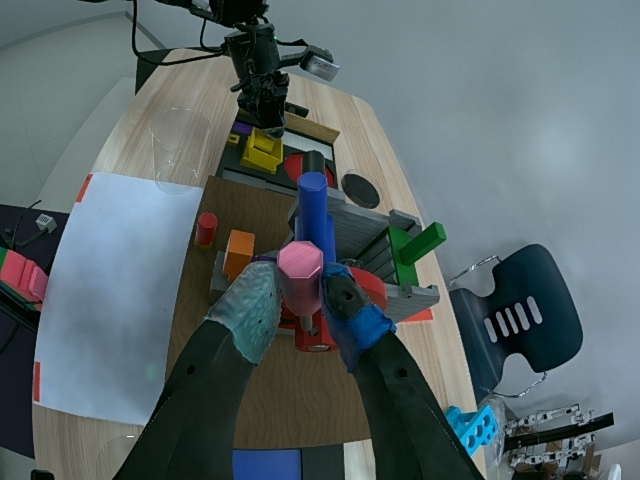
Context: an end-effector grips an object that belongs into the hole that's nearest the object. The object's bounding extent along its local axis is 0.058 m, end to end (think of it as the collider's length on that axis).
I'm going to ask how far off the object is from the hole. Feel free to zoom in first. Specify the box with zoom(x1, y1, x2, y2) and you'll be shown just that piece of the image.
zoom(250, 270, 350, 370)
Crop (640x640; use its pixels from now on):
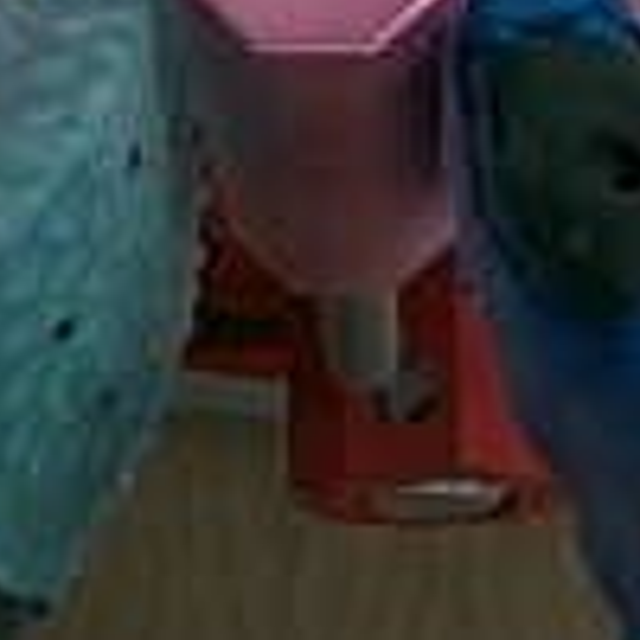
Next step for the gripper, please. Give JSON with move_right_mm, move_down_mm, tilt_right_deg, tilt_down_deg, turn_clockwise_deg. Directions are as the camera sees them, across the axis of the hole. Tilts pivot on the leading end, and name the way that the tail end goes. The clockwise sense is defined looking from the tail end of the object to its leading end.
{"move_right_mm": -0.2, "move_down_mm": -1.5, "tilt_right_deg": -12, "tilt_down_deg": 2, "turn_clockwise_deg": 0}
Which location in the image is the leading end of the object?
[363, 365]
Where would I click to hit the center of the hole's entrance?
[400, 388]
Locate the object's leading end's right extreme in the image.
[395, 366]
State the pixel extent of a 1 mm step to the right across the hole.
12.8
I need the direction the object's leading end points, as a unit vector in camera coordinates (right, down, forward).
[-0.01, 0.59, 0.81]
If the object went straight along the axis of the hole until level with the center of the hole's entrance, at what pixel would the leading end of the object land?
[403, 407]
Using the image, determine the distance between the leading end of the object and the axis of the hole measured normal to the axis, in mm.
1.5 mm
